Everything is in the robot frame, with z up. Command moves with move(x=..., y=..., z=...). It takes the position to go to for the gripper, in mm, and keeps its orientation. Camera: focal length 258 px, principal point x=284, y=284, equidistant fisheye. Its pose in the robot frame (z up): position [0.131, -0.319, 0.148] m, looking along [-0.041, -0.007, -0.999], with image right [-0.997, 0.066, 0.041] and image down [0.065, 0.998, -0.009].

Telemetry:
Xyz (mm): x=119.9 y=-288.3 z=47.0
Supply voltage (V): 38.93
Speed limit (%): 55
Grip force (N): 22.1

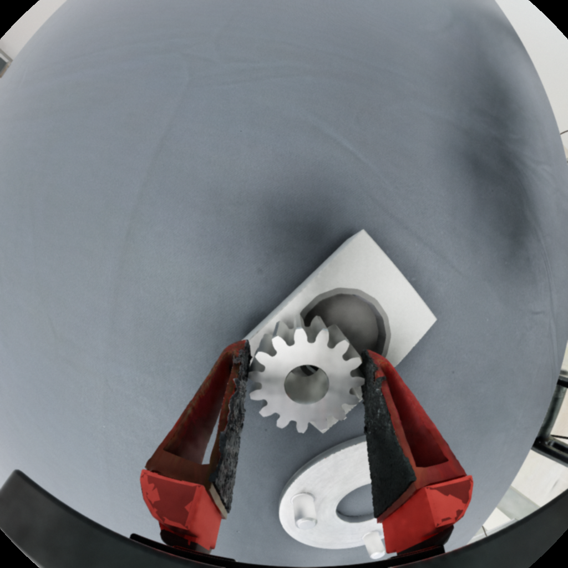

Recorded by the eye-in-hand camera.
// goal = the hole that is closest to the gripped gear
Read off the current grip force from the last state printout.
22.1 N
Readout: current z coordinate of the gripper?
47.0 mm
